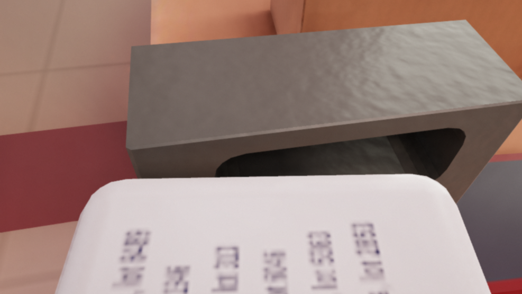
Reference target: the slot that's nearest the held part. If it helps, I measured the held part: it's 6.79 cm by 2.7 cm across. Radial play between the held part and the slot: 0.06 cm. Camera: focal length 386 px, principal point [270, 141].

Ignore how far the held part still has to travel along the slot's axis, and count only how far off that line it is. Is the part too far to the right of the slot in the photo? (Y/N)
N
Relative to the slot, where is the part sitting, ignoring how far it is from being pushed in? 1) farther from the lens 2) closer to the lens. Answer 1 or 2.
2
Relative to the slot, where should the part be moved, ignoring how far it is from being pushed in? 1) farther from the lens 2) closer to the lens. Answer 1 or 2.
1
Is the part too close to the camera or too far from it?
Too close
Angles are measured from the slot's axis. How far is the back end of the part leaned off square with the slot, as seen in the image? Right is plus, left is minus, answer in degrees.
-9°
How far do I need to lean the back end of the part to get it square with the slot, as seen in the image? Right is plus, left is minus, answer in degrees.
9°
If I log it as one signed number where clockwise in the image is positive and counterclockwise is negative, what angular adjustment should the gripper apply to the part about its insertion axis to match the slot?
2°
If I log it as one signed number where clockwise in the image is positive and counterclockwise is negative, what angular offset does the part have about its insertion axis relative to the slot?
-2°
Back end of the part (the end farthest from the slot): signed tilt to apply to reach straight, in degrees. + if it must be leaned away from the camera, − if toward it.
2°
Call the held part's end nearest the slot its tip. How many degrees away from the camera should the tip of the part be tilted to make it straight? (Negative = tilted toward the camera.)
-2°
